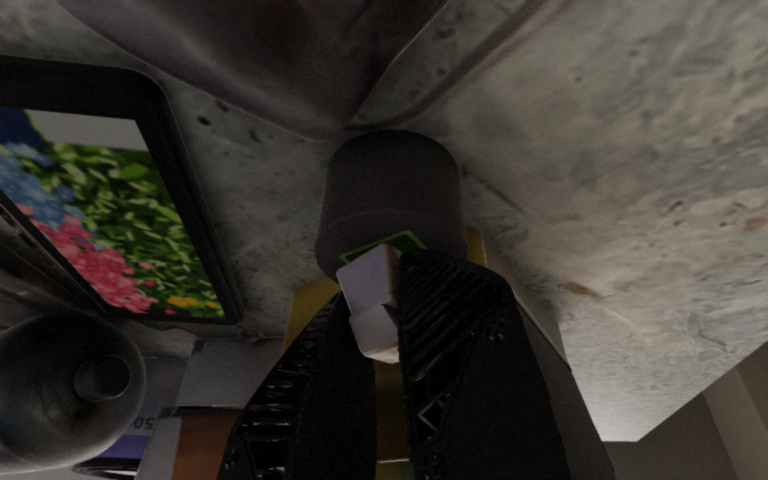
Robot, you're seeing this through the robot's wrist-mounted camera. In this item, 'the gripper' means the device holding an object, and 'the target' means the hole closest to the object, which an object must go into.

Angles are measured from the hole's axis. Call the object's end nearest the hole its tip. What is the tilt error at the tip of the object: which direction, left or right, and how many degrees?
Left, 7°
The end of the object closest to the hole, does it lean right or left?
It leans left.
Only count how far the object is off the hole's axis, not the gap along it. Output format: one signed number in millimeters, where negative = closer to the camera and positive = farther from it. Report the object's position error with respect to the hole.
-4.1
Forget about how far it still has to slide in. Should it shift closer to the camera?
No
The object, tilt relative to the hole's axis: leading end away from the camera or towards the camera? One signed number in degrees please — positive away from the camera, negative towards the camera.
-1
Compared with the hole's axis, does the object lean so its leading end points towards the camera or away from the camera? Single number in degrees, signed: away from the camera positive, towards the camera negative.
-1
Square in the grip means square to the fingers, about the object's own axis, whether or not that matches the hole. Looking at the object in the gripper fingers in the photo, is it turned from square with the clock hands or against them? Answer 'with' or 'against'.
against
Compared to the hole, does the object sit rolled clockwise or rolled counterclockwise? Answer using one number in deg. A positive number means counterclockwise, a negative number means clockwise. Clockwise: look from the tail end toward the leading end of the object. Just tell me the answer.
8
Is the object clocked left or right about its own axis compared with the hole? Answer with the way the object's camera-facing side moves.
left
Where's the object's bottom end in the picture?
[378, 265]
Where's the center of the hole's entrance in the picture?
[390, 260]
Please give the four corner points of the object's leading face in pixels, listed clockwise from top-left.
[335, 269], [384, 239], [420, 260], [372, 286]
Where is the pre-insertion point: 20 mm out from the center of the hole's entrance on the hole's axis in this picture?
[389, 312]
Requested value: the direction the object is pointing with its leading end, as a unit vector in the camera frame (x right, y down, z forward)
[-0.09, -0.81, 0.58]
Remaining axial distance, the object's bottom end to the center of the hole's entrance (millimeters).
4.8 mm
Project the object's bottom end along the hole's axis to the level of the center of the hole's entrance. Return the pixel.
[378, 253]
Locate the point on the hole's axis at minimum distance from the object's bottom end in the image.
[390, 272]
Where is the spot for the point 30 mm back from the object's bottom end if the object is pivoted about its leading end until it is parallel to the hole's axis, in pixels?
[374, 353]
